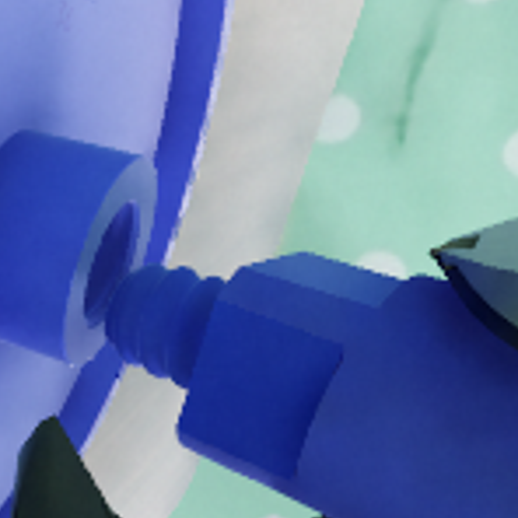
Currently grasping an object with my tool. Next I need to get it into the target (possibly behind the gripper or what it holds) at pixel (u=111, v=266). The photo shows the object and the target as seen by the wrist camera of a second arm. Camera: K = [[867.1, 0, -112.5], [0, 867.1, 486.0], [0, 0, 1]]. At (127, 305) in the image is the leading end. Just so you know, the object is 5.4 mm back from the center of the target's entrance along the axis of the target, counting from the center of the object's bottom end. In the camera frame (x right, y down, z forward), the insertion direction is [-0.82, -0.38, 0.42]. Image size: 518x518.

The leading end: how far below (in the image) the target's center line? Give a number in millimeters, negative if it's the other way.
6.6
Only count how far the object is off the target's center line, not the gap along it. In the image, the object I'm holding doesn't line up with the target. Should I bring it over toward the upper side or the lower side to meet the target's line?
upper
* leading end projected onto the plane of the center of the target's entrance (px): (103, 298)
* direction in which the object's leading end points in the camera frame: [-0.67, -0.44, 0.60]
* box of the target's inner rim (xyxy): [83, 202, 138, 326]
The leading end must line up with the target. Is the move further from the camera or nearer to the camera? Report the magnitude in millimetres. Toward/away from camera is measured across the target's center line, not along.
Hard to tell from this view: probably between 9.0 mm nearer and 2.0 mm further. A closer look or another angle would help.
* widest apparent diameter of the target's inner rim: 131 px
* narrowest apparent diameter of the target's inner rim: 36 px
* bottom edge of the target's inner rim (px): (90, 327)
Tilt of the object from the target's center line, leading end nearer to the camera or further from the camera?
further
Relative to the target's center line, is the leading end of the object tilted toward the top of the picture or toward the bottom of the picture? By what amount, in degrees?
up, 3°
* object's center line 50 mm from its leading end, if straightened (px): (384, 384)
